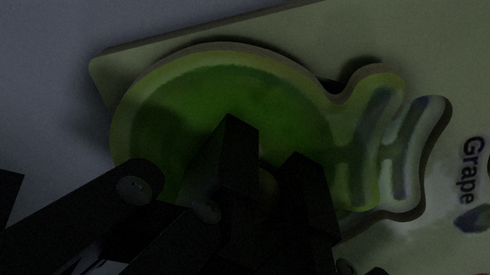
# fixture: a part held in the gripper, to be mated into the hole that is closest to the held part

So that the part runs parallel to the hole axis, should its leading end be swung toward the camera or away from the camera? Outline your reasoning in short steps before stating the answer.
Leading end at [259, 151]
10 mm back along its center line: [259, 182]
If it were straight, that would be at [258, 179]
The difference has a component of 3.8 px away from the camera
At about 3.99 px/mm, that's 3.8 / 3.99 = 1.0 mm
Its rear end leans asin(1.0 / 10) = 6° that way, so its leading end points toward the camera
Answer: Away
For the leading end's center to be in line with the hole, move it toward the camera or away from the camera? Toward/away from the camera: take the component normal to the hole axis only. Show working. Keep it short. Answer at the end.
Leading end at [259, 151], hole at [320, 174]
Gap along the axis ≈ 5.9 mm
Pushed straight in, it lands at [259, 137]
Its miss has a component of 43.1 px toward the camera
Scale that way ≈ 3.39 px/mm
Offset = 43.1 / 3.39 = 12.7 mm
Answer: Away
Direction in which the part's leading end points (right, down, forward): [0.02, -0.61, 0.79]
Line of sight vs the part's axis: 39°
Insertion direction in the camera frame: [0.04, -0.54, 0.84]
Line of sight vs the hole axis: 38°
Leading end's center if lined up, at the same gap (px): [323, 189]
